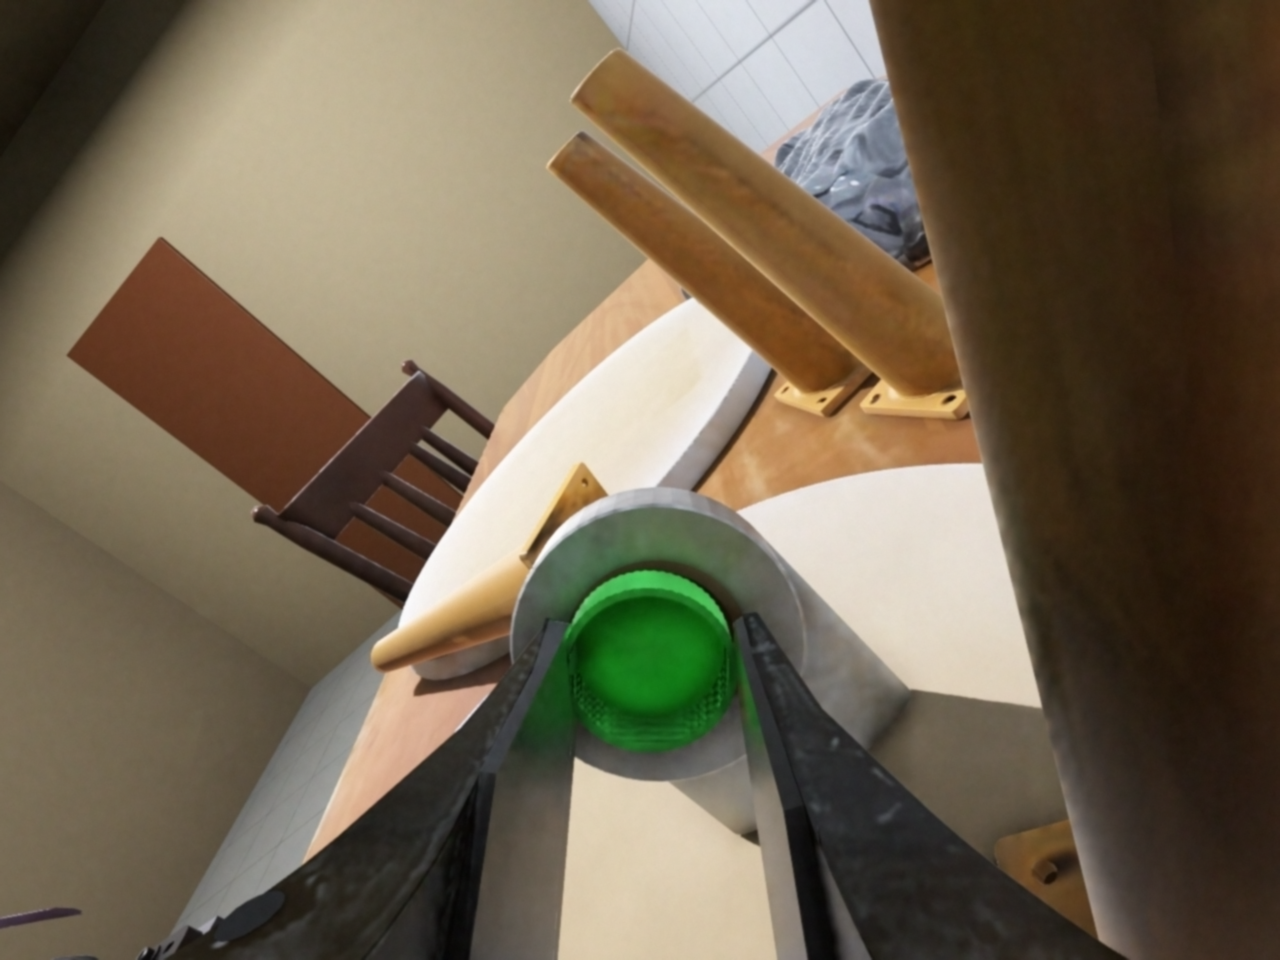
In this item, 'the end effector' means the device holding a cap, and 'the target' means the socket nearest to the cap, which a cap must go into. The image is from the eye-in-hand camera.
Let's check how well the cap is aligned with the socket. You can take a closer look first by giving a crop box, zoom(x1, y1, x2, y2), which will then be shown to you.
zoom(500, 470, 790, 760)
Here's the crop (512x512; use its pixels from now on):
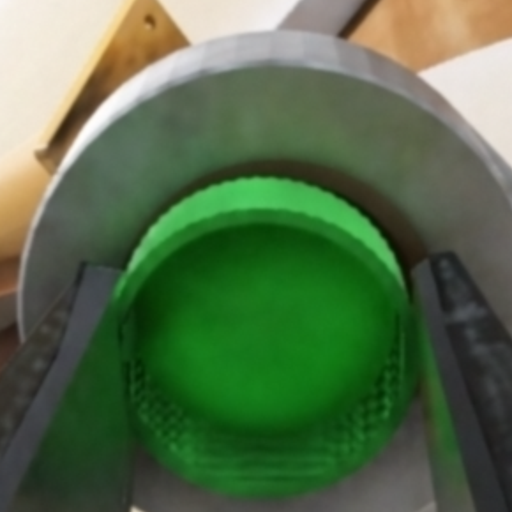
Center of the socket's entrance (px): (277, 316)
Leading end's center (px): (263, 308)
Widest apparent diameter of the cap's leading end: 283 px
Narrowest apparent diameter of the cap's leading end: 262 px
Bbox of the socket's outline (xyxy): [136, 180, 419, 447]
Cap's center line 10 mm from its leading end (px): (262, 349)
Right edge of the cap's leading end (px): (405, 310)
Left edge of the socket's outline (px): (135, 314)
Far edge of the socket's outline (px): (276, 447)
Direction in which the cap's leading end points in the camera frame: [0.02, -0.20, 0.98]
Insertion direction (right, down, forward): [0.02, -0.18, 0.98]
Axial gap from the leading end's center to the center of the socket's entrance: 0.3 cm
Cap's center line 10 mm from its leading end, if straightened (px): (262, 347)
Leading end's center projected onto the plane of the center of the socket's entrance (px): (263, 296)
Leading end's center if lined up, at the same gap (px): (277, 328)
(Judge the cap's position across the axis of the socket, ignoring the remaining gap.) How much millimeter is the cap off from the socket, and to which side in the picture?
2 mm to the left
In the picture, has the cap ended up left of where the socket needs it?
Yes
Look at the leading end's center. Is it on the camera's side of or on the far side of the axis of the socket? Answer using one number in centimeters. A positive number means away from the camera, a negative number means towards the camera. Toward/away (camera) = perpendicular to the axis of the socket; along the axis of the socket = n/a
-0.3
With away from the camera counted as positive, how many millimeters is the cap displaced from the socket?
-3 mm
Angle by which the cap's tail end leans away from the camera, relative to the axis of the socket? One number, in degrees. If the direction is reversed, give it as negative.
+1
